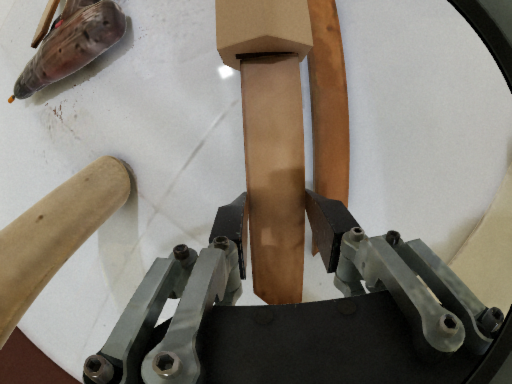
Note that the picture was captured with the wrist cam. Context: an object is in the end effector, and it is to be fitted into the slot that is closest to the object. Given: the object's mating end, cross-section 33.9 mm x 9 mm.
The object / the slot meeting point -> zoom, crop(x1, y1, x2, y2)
crop(160, 0, 410, 250)
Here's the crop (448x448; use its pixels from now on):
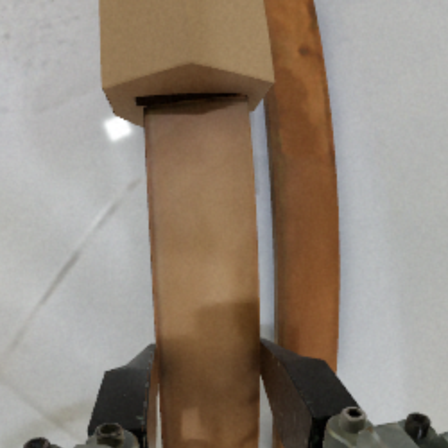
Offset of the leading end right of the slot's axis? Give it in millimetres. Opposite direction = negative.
+3
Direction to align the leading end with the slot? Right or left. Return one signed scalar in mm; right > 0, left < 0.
-3
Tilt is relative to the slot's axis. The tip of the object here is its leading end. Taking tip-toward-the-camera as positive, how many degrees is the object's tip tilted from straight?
-3 degrees
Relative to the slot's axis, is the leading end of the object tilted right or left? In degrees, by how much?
0°
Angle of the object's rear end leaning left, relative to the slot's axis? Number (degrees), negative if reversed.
0
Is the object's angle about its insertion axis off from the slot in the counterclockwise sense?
Yes.
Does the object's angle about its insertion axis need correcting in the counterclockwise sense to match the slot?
No.
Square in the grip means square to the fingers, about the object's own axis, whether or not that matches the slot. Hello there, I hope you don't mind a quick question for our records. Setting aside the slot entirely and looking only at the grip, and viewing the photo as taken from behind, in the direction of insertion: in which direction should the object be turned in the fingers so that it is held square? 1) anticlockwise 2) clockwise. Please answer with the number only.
2
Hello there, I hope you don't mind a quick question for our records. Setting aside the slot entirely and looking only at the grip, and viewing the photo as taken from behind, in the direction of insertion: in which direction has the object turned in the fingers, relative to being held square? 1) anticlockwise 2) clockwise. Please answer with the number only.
1
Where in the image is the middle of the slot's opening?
(187, 98)
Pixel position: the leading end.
(196, 102)
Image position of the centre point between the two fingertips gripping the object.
(206, 348)
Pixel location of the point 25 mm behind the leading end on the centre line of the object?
(200, 172)
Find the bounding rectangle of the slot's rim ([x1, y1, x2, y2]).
[132, 92, 242, 106]
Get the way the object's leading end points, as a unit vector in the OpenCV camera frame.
[-0.05, -0.98, -0.21]
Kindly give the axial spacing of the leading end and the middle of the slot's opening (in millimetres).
2
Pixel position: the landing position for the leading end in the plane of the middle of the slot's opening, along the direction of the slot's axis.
(195, 98)
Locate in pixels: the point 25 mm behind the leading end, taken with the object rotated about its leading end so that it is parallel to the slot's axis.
(201, 173)
